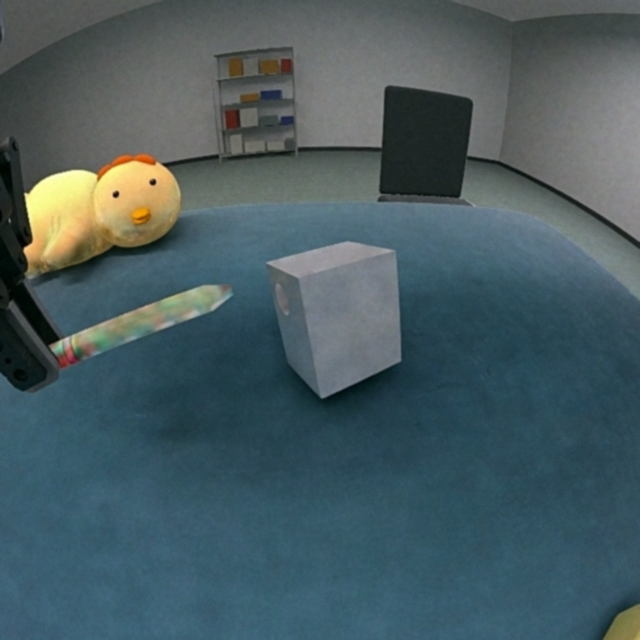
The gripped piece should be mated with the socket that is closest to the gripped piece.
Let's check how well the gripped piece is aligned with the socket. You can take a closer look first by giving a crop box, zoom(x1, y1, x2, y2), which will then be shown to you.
zoom(120, 170, 330, 380)
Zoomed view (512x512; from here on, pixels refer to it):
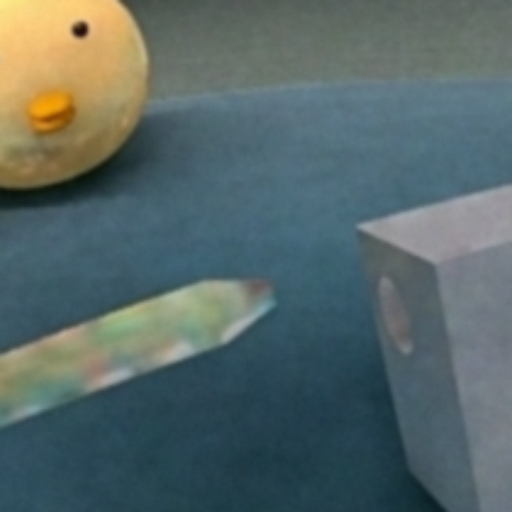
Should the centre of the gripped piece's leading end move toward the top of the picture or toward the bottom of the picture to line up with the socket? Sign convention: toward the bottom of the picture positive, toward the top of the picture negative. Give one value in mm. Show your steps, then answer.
Leading end at (273, 292), socket at (395, 315)
Gap along the axis ≈ 21.1 mm
Pushed straight in, it lands at (381, 259)
Its miss has a component of 57.7 px toward the top of the picture
Scale that way ≈ 5.37 px/mm
Offset = 57.7 / 5.37 = 10.7 mm
Answer: +10.7
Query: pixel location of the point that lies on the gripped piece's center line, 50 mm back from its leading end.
(10, 387)
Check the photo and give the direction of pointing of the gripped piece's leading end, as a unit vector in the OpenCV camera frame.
[0.87, -0.33, 0.36]
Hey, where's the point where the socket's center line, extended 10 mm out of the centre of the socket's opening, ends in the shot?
(345, 331)
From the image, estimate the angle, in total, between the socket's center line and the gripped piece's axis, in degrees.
1°
